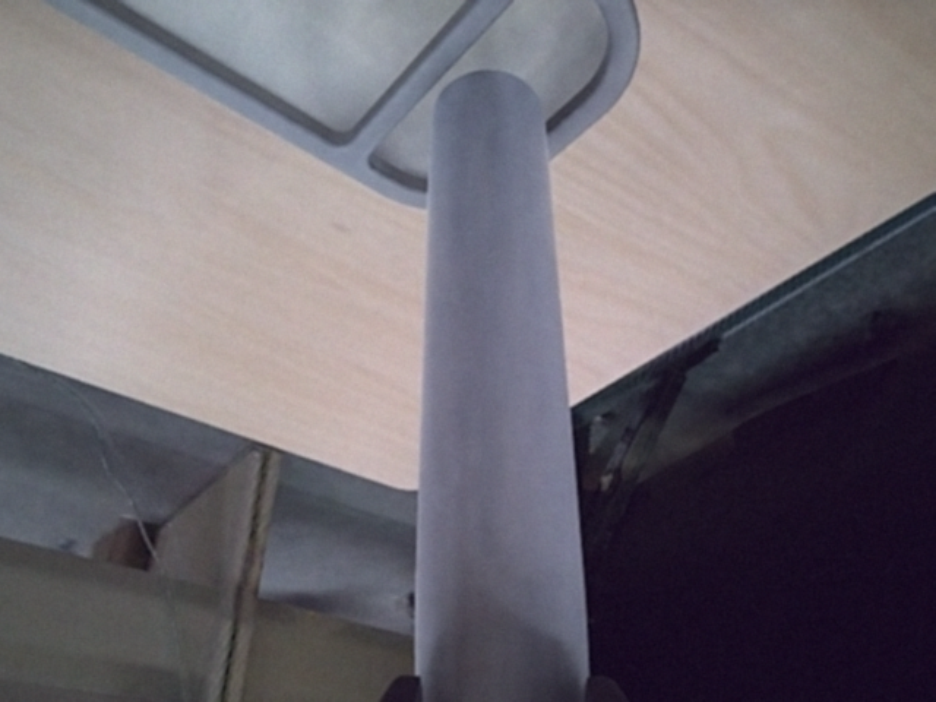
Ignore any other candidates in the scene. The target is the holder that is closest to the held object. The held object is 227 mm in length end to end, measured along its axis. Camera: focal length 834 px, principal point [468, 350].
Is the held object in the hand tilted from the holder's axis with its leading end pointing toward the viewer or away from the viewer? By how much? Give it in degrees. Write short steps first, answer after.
If it were straight, the held object would be seen about 39° from end-on
It's seen about 38° from end-on
Its rear end leans 39 - 38 = 1° toward the viewer, so its leading end points away from the viewer
Answer: 1° away
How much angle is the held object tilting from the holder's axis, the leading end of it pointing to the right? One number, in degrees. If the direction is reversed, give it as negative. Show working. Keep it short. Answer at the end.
Leading end at [487, 114]
50 mm back along its center line: [491, 286]
If it were straight, that would be at [486, 289]
The difference has a component of 5.7 px to the right
At about 5.42 px/mm, that's 5.7 / 5.42 = 1.1 mm
Its rear end leans asin(1.1 / 50) = 1° that way, so its leading end points to the left
Answer: -1
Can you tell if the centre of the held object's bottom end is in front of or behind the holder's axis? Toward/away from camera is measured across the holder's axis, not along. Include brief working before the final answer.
Leading end at [487, 114], holder at [495, 109]
Gap along the axis ≈ 3.9 mm
Pushed straight in, it lands at [487, 102]
Its miss has a component of 7.0 px toward the viewer
Scale that way ≈ 3.66 px/mm
Offset = 7.0 / 3.66 = 1.9 mm
Answer: in front
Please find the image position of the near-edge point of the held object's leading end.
[487, 66]
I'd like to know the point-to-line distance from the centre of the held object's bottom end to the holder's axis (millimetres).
2.6
